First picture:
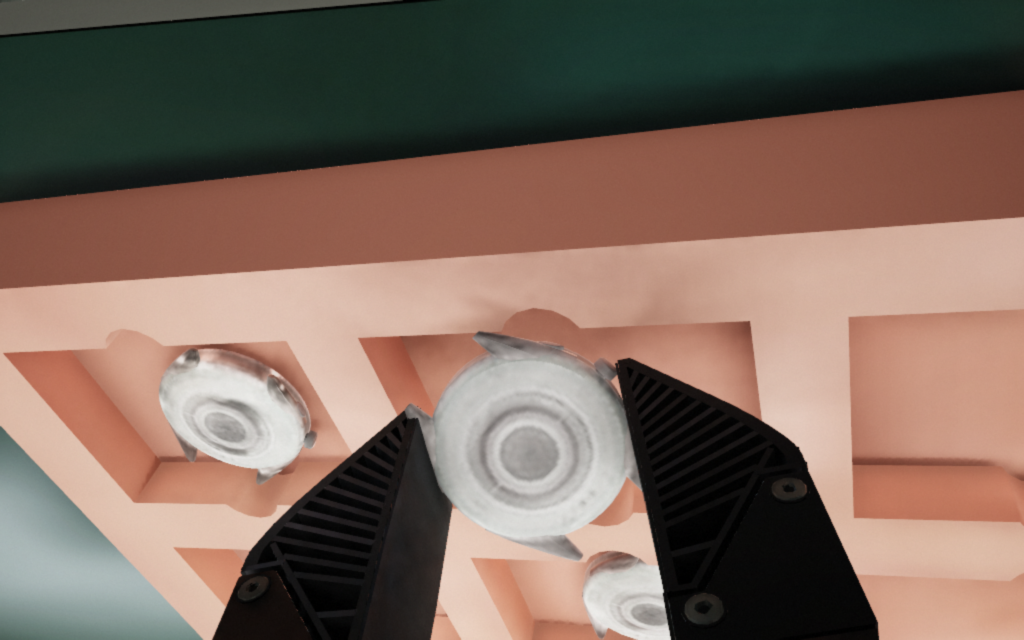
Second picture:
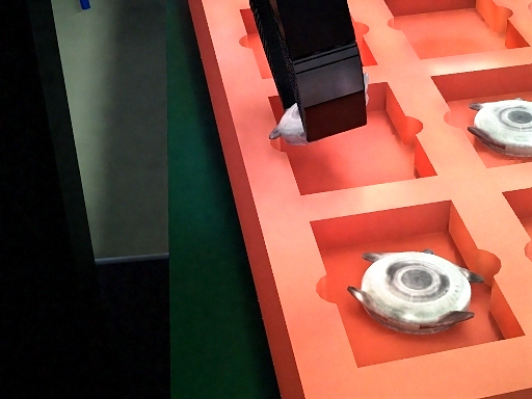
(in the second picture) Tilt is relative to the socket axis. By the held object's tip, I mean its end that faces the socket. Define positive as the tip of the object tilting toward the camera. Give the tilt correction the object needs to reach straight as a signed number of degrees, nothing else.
-7
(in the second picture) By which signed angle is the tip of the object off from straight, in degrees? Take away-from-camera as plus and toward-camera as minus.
-7°
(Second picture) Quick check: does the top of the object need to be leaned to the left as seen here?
No.
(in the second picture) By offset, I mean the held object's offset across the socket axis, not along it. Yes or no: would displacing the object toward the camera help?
No
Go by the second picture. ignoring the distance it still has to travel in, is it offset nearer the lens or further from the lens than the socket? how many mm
nearer the lens, 8 mm
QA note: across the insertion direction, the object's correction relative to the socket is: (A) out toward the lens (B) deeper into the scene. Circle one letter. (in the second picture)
B
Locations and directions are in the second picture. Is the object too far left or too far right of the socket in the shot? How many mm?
Left, 9 mm
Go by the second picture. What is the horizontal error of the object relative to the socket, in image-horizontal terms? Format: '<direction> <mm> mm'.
left 9 mm
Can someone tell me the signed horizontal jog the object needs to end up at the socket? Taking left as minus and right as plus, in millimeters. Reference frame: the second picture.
+9 mm
